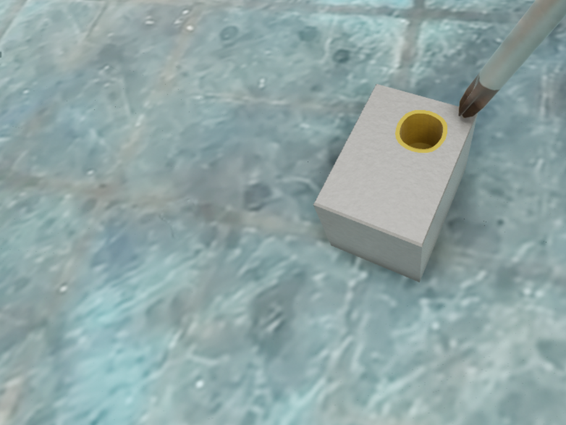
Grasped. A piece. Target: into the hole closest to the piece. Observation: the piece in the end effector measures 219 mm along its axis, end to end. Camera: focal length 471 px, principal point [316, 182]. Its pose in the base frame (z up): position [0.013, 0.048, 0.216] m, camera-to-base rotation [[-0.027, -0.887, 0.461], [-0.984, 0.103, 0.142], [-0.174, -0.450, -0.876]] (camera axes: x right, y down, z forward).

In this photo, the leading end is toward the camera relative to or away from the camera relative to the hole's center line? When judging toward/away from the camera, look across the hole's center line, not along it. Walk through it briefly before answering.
Leading end at [461, 114], hole at [421, 130]
Gap along the axis ≈ 1.7 mm
Pushed straight in, it lands at [460, 118]
Its miss has a component of 14.8 px away from the camera
Scale that way ≈ 3.45 px/mm
Offset = 14.8 / 3.45 = 4.3 mm
=> away
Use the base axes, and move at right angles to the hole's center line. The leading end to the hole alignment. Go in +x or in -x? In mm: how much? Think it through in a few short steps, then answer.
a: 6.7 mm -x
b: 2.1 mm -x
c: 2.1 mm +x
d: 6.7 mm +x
Move right ≈ -9.0 mm, along [-0.23, -0.97, 0.00]
Move away from the camera ≈ -4.3 mm, along [0.97, -0.23, 0.00]
x: -9.0 × -0.23 + -4.3 × 0.97 = -2.1 mm
=> b
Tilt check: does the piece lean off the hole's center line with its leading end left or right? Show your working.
Leading end at [461, 114]
20 mm back along its center line: [509, 57]
If it were straight, that would be at [471, 57]
The difference has a component of 38.9 px right
At about 5.19 px/mm, that's 38.9 / 5.19 = 7.5 mm
Its upper end leans asin(7.5 / 20) = 22° that way, so its leading end points left
=> left
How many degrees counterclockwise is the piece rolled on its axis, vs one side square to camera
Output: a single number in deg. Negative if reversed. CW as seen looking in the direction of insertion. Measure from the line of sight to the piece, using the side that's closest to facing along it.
26
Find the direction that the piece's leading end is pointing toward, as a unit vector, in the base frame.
[0.00, 0.38, -0.92]
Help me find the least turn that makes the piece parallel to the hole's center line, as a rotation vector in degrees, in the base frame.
[-23, 0, 0]
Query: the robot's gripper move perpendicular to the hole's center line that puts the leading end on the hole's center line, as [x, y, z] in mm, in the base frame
[-2.1, 9.8, 0.0]
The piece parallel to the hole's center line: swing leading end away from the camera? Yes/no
yes
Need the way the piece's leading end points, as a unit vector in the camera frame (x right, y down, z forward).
[-0.22, 0.46, 0.86]
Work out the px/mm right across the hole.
4.2
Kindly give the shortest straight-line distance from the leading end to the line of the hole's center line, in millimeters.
10.0
